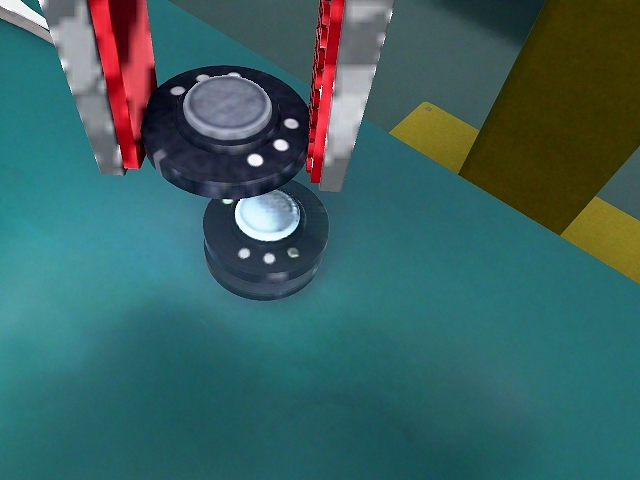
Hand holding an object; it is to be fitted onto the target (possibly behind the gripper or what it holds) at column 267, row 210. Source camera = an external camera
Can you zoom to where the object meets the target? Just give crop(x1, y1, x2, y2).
crop(80, 30, 360, 310)
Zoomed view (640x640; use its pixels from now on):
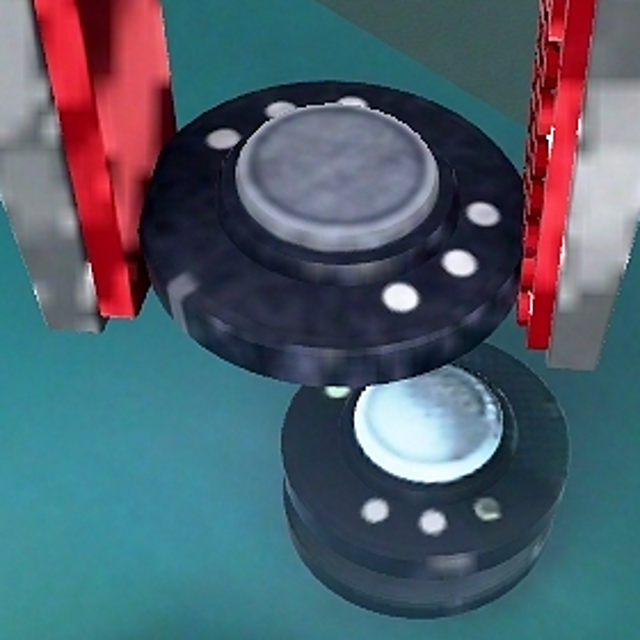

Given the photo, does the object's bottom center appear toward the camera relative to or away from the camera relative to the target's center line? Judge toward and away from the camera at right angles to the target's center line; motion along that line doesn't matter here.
toward

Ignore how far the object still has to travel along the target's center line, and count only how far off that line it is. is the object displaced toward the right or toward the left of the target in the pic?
toward the left

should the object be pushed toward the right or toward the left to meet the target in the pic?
toward the right

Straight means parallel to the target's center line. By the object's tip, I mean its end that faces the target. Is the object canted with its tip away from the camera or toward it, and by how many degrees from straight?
Tip away from the camera, 2°

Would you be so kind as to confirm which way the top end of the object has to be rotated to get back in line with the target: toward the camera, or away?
Away

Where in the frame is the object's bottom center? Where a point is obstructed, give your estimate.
(341, 243)

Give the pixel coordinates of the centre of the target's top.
(429, 412)

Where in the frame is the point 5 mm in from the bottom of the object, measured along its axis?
(340, 204)

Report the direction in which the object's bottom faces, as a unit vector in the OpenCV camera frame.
[-0.13, 0.55, 0.83]

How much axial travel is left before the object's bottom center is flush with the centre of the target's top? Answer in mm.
30.1 mm

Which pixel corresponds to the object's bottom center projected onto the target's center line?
(438, 224)

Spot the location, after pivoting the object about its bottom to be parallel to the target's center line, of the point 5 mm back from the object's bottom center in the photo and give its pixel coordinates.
(339, 203)

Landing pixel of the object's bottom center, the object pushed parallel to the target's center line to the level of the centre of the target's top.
(350, 432)

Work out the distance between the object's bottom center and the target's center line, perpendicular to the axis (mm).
9.9 mm
